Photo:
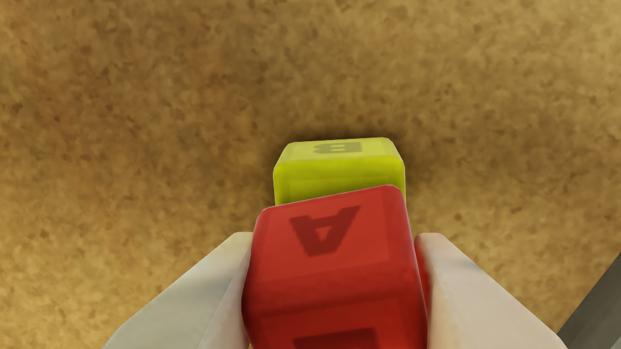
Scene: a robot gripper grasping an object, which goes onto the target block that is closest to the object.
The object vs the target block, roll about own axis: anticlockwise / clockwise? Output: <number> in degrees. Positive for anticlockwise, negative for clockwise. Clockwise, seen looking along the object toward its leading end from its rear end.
10

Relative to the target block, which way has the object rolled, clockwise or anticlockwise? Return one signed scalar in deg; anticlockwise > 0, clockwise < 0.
10

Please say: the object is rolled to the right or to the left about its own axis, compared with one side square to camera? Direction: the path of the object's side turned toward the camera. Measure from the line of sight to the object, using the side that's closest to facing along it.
left

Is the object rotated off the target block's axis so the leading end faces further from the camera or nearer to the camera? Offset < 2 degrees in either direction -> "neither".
nearer

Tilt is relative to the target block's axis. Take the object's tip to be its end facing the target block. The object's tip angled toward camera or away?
toward

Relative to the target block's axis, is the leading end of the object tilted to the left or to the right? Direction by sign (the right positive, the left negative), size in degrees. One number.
1

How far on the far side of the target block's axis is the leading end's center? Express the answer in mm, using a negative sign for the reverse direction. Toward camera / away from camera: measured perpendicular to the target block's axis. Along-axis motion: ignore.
3.2

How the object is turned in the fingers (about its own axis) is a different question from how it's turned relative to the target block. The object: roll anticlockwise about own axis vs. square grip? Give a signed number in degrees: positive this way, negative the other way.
13

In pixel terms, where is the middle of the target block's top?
[341, 225]

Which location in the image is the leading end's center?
[342, 249]

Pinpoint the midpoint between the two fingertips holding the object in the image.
[336, 267]

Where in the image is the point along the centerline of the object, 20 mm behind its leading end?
[342, 305]

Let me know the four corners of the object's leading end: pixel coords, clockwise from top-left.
[258, 206], [397, 179], [420, 290], [295, 310]

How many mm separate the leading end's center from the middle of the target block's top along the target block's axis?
8.8 mm

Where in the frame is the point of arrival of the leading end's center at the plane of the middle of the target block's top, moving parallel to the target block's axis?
[342, 237]

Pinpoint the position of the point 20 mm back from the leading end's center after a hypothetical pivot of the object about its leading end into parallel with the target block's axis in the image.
[342, 285]

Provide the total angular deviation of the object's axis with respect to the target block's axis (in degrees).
14
